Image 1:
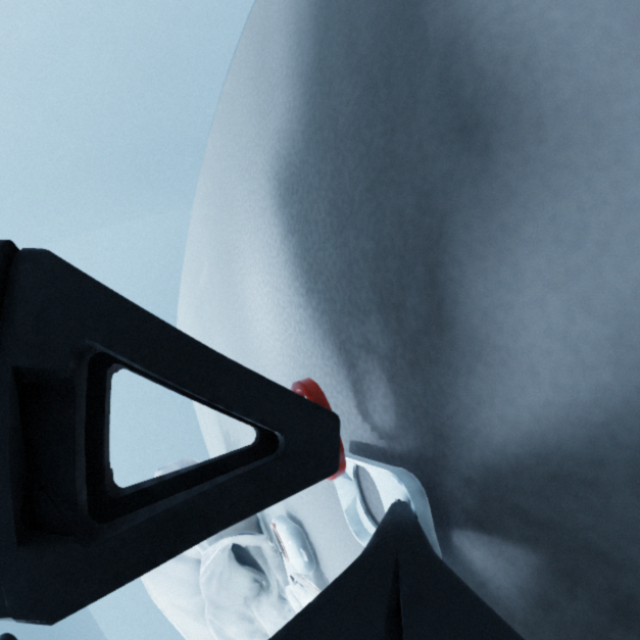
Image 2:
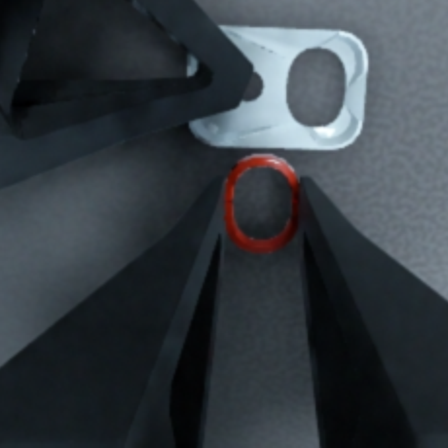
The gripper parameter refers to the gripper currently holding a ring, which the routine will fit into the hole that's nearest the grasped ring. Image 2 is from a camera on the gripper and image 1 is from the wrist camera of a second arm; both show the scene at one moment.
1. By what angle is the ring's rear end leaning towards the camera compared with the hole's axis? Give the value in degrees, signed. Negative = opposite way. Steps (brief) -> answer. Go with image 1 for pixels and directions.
If it were straight, the ring would be seen about 71° from end-on
It's seen about 71° from end-on
Its rear end leans 71 - 71 = 0°
Answer: 0
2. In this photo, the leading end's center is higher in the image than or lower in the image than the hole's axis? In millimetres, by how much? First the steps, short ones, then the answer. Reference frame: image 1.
Leading end at (323, 427), hole at (374, 513)
Gap along the axis ≈ 8.9 mm
Pushed straight in, it lands at (351, 417)
Its miss has a component of 98.1 px up in the image
Scale that way ≈ 3.42 px/mm
Offset = 98.1 / 3.42 = 28.7 mm
Answer: 28.7 mm higher
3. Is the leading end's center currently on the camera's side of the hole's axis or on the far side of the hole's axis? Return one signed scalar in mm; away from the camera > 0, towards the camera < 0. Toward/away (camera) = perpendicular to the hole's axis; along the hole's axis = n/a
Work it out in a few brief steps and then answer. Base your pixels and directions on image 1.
Leading end at (323, 427), hole at (374, 513)
Gap along the axis ≈ 8.9 mm
Pushed straight in, it lands at (351, 417)
Its miss has a component of 17.2 px towards the camera
Scale that way ≈ 1.28 px/mm
Offset = 17.2 / 1.28 = 13.4 mm
Answer: -13.4
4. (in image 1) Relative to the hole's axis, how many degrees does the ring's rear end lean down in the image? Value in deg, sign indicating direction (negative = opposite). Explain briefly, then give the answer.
Leading end at (323, 427)
10 mm back along its center line: (290, 440)
If it were straight, that would be at (289, 439)
The difference has a component of 0.8 px down in the image
At about 3.78 px/mm, that's 0.8 / 3.78 = 0.2 mm
Its rear end leans asin(0.2 / 10) = 1° that way, so its leading end points up in the image
Answer: 1
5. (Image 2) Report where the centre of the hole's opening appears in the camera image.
(277, 89)
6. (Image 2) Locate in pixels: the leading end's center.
(261, 201)
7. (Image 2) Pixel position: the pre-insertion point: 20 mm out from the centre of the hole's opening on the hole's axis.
(281, 101)
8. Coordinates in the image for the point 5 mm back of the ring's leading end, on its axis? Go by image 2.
(262, 208)
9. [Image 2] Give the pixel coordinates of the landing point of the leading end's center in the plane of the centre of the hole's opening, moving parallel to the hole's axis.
(261, 189)
